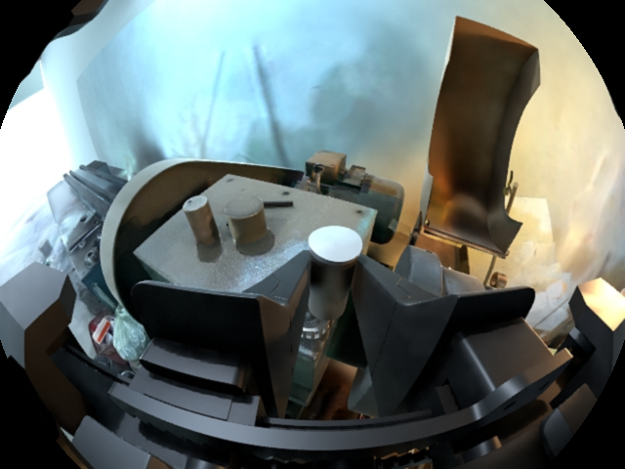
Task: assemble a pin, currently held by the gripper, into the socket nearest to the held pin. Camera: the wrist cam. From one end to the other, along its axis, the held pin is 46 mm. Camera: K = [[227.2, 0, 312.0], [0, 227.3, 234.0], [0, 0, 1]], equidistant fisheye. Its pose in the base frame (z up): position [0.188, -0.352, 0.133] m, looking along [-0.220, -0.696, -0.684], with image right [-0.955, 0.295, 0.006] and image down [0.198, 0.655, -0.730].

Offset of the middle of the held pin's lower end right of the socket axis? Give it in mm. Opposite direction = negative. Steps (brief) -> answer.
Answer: Bottom at (326, 305), socket at (309, 312)
Gap along the axis ≈ 12.2 mm
Pushed straight in, it lands at (325, 315)
Its miss has a component of 16.0 px right
Scale that way ≈ 1.71 px/mm
Offset = 16.0 / 1.71 = 9.4 mm
Answer: +9.4
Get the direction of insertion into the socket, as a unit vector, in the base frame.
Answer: [0.00, 0.00, -1.00]
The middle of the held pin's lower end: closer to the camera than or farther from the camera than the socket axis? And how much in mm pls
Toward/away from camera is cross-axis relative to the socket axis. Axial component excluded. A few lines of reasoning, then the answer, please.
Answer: Bottom at (326, 305), socket at (309, 312)
Gap along the axis ≈ 12.2 mm
Pushed straight in, it lands at (325, 315)
Its miss has a component of 1.7 px closer to the camera
Scale that way ≈ 1.5 px/mm
Offset = 1.7 / 1.5 = 1.1 mm
Answer: 1.1 mm closer
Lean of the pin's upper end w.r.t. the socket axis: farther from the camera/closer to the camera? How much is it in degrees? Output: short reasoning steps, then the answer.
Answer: If it were straight, the pin would be seen about 29° from end-on
It's seen about 34° from end-on
Its upper end leans 34 - 29 = 5° farther from the camera, so its bottom points closer to the camera
Answer: 5° farther
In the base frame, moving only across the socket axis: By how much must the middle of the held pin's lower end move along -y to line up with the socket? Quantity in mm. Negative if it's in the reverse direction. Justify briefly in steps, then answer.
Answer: Move right ≈ -9.3 mm, along [-0.94, 0.35, 0.00]
Move farther from the camera ≈ 1.1 mm, along [-0.35, -0.94, 0.00]
y: -9.3 × 0.35 + 1.1 × -0.94 = -4.3 mm
Answer: +4.3
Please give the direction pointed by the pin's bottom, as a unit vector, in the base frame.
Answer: [0.05, 0.06, -1.00]
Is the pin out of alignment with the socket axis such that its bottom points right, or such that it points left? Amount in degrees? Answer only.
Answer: 1° left
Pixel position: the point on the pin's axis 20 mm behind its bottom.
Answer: (330, 282)
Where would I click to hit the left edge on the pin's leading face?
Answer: (308, 304)
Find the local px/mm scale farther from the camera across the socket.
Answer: 1.5
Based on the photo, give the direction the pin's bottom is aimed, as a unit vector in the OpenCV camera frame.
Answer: [-0.03, 0.78, 0.63]
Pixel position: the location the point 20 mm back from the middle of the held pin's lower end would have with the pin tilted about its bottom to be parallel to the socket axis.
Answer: (329, 284)
